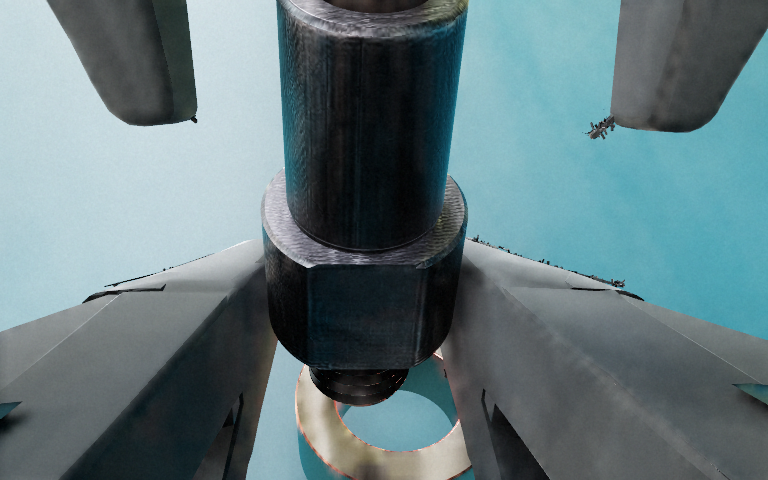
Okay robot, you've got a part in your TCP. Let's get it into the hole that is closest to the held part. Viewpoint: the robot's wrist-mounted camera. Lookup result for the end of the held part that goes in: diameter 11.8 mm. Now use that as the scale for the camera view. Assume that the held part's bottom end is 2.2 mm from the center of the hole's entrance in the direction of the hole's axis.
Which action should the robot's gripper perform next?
Shift the part 5 mm to the right and 2 mm nearer to the camera. Then slide it straight in.
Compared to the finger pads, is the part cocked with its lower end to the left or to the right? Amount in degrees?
0°
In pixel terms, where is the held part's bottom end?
(356, 371)
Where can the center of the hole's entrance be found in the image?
(399, 394)
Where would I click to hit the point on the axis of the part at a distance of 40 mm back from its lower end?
(367, 81)
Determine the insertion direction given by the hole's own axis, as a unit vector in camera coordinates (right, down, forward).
[-0.03, 0.72, 0.70]
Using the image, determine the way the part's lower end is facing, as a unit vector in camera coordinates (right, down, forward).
[-0.05, 0.73, 0.68]
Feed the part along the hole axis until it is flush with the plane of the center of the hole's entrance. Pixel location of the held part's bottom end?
(356, 382)
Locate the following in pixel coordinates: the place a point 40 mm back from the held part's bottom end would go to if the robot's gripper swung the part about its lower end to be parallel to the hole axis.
(358, 85)
